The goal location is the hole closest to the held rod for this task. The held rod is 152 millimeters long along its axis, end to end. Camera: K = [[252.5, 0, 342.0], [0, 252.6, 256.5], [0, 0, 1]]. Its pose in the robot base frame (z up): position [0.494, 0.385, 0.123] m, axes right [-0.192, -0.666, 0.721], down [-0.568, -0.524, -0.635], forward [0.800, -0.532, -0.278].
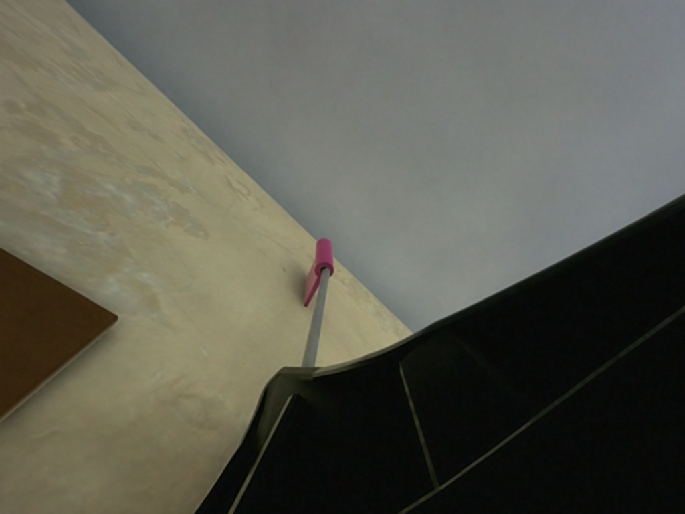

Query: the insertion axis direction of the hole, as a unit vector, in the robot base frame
[0.98, -0.18, 0.00]
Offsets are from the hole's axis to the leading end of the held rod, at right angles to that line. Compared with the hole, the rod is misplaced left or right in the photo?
Right
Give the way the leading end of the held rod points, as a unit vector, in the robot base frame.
[0.95, -0.31, 0.00]
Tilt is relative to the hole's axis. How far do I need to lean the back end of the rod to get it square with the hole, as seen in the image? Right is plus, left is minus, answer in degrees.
5°
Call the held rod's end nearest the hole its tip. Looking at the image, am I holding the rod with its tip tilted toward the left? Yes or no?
No
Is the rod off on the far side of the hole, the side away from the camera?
No
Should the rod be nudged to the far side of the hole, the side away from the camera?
Yes
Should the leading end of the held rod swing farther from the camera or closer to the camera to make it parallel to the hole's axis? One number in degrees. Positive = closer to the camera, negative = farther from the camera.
6
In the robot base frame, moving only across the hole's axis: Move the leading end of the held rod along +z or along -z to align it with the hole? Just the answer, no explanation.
-z
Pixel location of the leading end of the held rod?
[326, 269]
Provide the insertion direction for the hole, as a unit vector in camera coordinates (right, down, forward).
[-0.07, -0.46, 0.88]
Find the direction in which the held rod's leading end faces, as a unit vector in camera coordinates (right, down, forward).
[0.02, -0.38, 0.93]
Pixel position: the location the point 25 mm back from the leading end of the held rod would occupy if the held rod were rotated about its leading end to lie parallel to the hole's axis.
[327, 285]
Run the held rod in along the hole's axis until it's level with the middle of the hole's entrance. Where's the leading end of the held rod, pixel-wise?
[326, 267]
